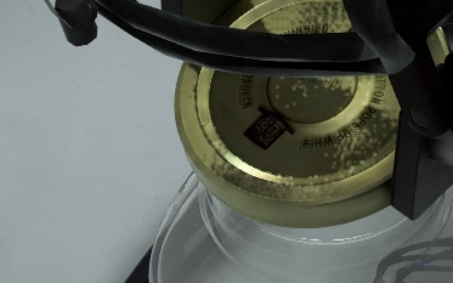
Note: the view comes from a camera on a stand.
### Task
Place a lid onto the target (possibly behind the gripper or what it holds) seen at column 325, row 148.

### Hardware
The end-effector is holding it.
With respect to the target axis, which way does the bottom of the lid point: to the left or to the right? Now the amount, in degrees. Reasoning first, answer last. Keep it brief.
Bottom at (318, 107)
10 mm back along its center line: (311, 84)
If it were straight, that would be at (318, 80)
The difference has a component of 7.3 px to the left
At about 4.31 px/mm, that's 7.3 / 4.31 = 1.7 mm
Its upper end leans asin(1.7 / 10) = 10° that way, so its bottom points to the right
Answer: 10° right
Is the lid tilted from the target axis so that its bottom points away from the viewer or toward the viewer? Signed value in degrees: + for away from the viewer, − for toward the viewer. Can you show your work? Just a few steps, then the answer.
If it were straight, the lid would be seen about 39° from end-on
It's seen about 34° from end-on
Its upper end leans 39 - 34 = 5° toward the viewer, so its bottom points away from the viewer
Answer: 5
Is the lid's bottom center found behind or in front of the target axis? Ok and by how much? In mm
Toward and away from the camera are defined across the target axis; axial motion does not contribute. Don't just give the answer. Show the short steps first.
Bottom at (318, 107), target at (325, 148)
Gap along the axis ≈ 10.0 mm
Pushed straight on, it lands at (318, 133)
Its miss has a component of 14.7 px away from the viewer
Scale that way ≈ 3.28 px/mm
Offset = 14.7 / 3.28 = 4.5 mm
Answer: 4.5 mm behind
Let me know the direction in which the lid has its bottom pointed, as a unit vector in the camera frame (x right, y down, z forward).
[0.23, 0.51, 0.83]
